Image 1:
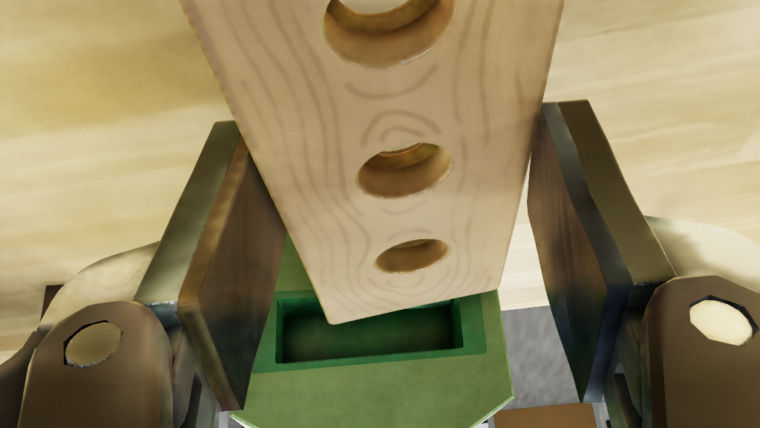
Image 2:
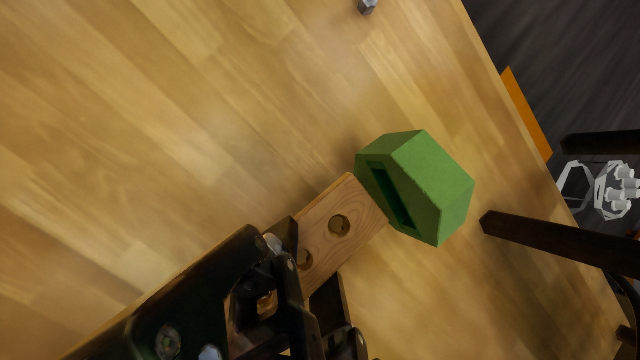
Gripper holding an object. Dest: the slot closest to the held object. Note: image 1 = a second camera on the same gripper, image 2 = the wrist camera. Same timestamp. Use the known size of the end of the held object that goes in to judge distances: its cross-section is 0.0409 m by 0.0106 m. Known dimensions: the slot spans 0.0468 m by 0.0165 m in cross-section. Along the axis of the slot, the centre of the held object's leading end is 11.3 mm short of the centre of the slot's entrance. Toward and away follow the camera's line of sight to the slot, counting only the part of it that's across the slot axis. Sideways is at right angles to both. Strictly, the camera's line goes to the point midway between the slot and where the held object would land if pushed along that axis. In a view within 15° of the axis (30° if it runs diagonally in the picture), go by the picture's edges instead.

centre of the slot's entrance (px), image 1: (369, 325)
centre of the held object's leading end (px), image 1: (411, 290)
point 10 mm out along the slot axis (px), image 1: (369, 313)
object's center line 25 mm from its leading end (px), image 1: (406, 243)
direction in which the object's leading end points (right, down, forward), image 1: [0.09, 0.49, 0.87]
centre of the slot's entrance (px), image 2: (393, 198)
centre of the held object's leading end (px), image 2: (369, 194)
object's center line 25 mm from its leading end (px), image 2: (340, 220)
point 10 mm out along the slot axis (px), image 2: (382, 207)
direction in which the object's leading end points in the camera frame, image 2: [0.75, -0.64, 0.16]
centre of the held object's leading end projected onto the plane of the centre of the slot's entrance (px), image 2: (382, 185)
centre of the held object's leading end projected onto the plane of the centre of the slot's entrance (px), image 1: (408, 305)

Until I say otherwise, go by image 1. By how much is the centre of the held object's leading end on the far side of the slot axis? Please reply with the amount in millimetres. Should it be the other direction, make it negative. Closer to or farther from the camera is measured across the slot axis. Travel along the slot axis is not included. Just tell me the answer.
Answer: +6.7

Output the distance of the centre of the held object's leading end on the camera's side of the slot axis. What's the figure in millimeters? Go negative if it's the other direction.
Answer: -6.7

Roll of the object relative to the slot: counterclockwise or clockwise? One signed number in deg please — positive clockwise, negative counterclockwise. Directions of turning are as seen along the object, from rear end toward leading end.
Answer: -6

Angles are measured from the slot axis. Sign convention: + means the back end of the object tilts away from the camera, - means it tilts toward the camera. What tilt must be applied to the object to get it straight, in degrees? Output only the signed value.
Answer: -2

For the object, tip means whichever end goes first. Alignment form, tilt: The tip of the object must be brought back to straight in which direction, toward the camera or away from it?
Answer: The tip must be brought back 2° away from the camera.

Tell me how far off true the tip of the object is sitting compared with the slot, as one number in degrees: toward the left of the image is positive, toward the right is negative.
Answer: -7°

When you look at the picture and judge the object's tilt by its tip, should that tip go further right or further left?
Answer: The tip should go further left.

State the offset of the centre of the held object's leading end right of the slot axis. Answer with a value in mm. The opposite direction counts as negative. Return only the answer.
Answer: +9.1

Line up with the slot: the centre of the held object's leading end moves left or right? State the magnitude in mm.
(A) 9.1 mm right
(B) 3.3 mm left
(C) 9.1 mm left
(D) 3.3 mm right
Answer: C

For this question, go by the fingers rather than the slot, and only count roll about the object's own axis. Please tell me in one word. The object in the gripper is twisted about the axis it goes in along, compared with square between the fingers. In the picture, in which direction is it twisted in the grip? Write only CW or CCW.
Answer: CCW
